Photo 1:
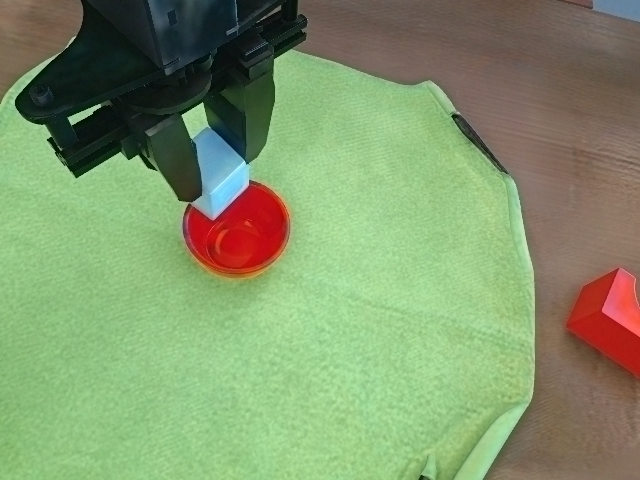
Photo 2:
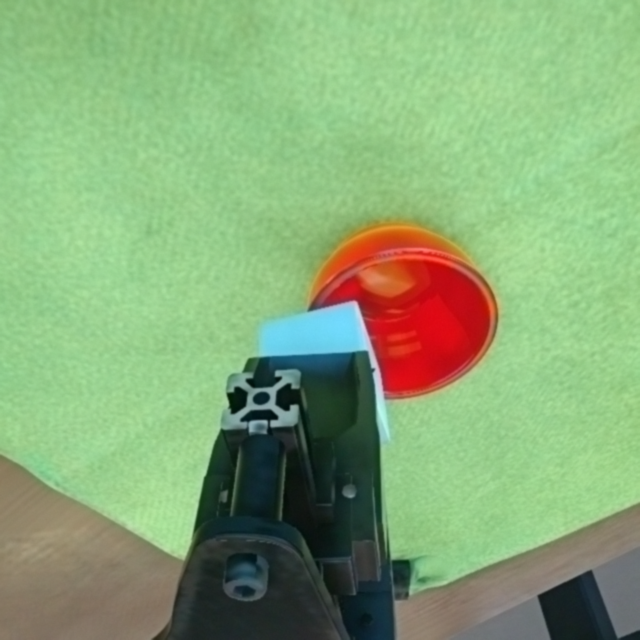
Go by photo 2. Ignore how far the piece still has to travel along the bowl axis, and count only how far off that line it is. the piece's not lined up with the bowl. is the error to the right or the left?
to the left
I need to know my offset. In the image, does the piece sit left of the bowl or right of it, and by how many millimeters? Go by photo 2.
Left of it, 19 mm
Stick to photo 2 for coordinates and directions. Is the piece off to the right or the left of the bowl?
It's off to the left.
